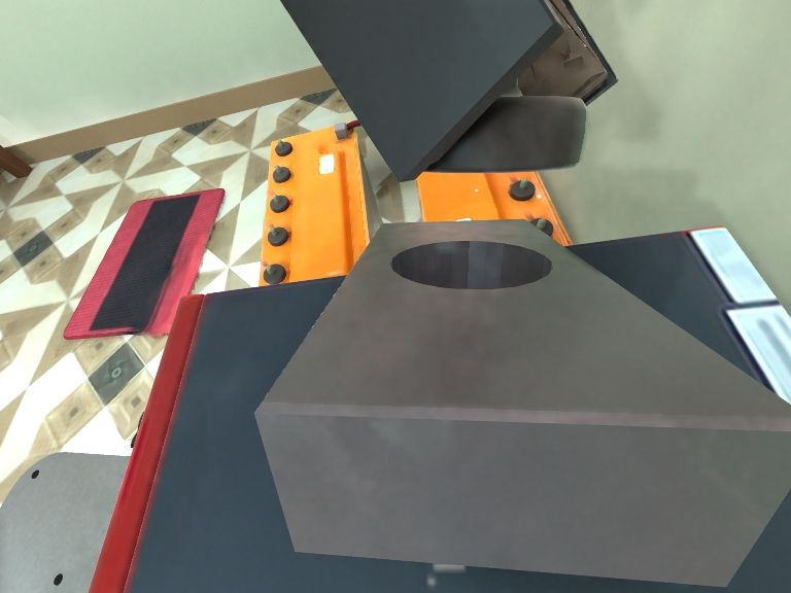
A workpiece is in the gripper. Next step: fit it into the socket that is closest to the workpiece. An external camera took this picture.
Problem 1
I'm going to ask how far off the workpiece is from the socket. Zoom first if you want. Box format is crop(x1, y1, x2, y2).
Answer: crop(260, 40, 580, 360)
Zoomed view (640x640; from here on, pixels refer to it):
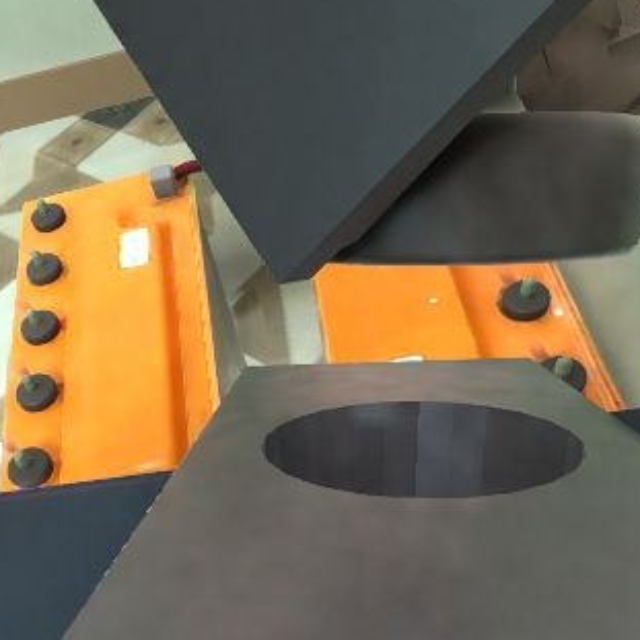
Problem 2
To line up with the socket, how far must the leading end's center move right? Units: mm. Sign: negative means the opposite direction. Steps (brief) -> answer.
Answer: Leading end at (446, 250), socket at (415, 439)
Gap along the axis ≈ 20.8 mm
Pushed straight in, it lands at (435, 444)
Its miss has a component of 20.1 px right
Scale that way ≈ 8.77 px/mm
Offset = 20.1 / 8.77 = 2.3 mm
Answer: -2.3
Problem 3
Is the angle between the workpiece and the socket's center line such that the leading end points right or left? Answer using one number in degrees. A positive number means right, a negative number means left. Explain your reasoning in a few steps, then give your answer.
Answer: Leading end at (446, 250)
10 mm back along its center line: (455, 138)
If it were straight, that would be at (452, 139)
The difference has a component of 3.1 px right
At about 10.81 px/mm, that's 3.1 / 10.81 = 0.3 mm
Its rear end leans asin(0.3 / 10) = 2° that way, so its leading end points left
Answer: -2
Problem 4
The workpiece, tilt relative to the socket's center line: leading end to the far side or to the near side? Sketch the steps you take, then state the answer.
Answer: If it were straight, the workpiece would be seen about 88° from end-on
It's seen about 86° from end-on
Its rear end leans 88 - 86 = 2° to the near side, so its leading end points to the far side
Answer: Far side
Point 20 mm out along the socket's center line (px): (423, 258)
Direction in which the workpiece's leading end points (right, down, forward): [0.03, 0.90, 0.43]
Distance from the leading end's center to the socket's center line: 2.8 mm
